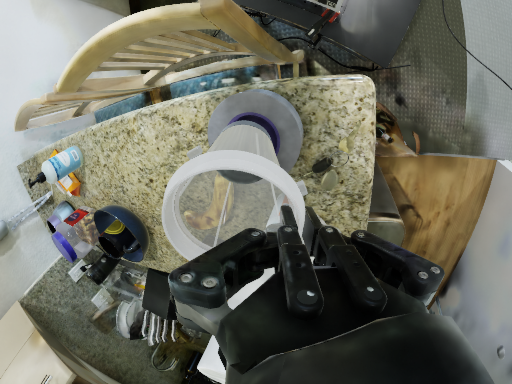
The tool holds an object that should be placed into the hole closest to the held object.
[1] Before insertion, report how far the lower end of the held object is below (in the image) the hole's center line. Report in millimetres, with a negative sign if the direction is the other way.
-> -3.5
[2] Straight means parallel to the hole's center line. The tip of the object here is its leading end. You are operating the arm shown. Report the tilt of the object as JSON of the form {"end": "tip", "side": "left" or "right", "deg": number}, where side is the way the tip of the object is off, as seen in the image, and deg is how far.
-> {"end": "tip", "side": "left", "deg": 15.6}
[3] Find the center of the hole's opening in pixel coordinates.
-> (251, 140)
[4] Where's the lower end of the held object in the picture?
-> (244, 146)
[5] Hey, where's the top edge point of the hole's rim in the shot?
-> (251, 115)
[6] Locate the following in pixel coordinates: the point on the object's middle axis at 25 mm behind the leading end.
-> (243, 154)
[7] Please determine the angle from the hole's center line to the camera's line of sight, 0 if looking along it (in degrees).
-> 25.4 degrees
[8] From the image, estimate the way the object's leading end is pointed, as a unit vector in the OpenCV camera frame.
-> [0.01, -0.53, 0.85]
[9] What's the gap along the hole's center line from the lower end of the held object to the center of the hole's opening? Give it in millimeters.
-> Unclear from this far: about 22 to 56 mm. A closer look would settle it.
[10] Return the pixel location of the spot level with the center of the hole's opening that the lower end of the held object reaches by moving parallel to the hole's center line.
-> (252, 138)
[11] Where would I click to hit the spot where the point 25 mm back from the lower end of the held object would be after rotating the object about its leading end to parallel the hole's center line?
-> (237, 153)
